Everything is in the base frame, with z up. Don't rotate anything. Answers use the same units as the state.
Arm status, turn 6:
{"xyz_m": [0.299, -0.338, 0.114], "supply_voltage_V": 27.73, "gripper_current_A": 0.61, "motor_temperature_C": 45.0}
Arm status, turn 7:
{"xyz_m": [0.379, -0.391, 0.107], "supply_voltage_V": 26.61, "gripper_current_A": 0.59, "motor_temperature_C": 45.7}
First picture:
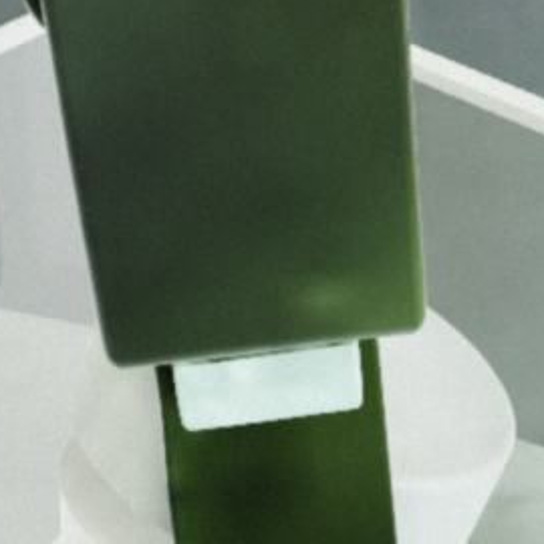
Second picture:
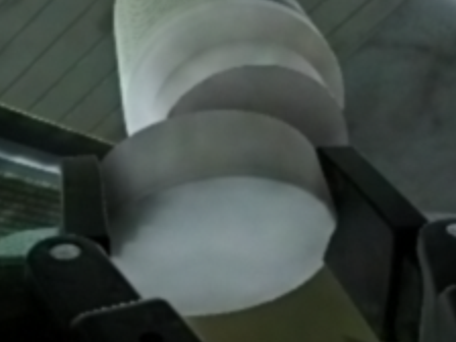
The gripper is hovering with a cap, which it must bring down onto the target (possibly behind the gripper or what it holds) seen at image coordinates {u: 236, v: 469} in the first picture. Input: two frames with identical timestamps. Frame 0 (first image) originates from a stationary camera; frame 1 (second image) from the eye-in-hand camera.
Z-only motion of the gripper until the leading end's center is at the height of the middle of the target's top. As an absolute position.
[0.379, -0.391, 0.097]
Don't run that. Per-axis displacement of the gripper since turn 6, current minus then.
[0.080, -0.053, -0.007]
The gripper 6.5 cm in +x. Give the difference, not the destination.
[0.065, 0.000, 0.000]
